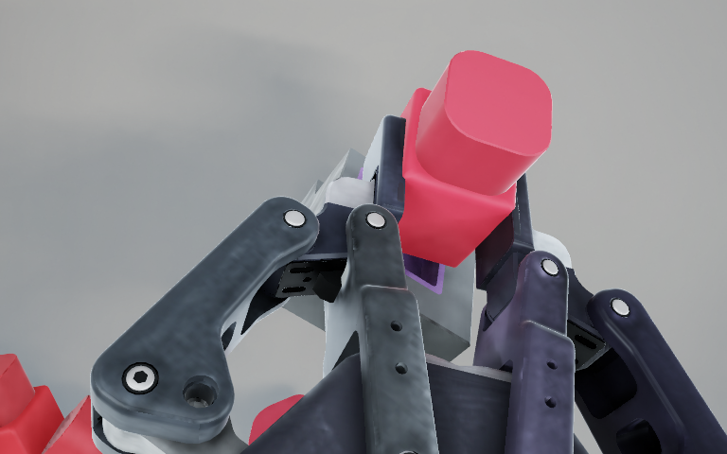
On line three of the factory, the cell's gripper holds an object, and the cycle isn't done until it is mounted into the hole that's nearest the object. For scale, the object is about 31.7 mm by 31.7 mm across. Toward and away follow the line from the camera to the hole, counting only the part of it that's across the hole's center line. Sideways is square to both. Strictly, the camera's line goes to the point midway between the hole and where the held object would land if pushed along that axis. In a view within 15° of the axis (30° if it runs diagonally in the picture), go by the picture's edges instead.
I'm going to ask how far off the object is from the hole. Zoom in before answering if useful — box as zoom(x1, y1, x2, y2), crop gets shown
zoom(320, 0, 660, 340)
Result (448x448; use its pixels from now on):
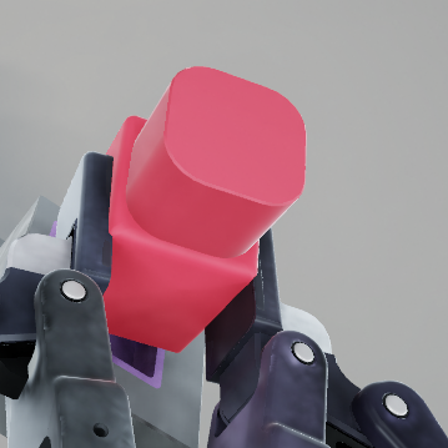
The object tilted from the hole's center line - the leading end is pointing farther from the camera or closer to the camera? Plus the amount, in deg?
22 degrees farther
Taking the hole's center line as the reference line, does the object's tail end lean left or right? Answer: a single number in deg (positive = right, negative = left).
-3
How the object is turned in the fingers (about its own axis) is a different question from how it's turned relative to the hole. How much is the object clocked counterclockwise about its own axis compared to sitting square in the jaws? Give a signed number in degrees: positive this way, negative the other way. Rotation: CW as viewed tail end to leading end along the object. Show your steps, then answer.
Across its leading end, its midline runs from (63, 260) to (186, 297)
Square in the fingers, that would run from (63, 261) to (187, 296)
So it's rolled about 1° clockwise
Answer: -1
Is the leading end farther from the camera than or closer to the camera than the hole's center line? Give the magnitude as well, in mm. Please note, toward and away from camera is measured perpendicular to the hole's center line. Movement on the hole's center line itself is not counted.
0.7 mm farther
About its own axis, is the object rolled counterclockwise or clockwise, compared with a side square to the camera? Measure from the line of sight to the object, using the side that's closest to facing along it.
Counterclockwise
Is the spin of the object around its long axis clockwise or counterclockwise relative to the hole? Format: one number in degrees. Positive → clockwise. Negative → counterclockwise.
-10
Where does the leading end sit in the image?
(126, 279)
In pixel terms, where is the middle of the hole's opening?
(104, 300)
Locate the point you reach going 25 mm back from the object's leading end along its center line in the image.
(167, 225)
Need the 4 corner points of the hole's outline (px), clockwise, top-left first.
(60, 227), (164, 294), (153, 379), (34, 307)
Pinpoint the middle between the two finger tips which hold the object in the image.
(161, 206)
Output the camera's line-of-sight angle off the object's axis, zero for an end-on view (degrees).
36
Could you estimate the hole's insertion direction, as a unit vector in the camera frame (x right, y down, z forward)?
[-0.53, 0.61, 0.60]
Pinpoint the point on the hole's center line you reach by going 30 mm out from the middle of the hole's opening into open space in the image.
(179, 219)
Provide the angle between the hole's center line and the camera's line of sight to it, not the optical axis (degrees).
56
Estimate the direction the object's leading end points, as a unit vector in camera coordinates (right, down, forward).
[-0.29, 0.44, 0.85]
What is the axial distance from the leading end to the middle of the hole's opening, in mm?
8.3
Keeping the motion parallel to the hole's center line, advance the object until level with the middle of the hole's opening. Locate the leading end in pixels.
(106, 300)
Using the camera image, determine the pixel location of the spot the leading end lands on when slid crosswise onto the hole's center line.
(124, 279)
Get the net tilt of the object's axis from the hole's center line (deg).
22
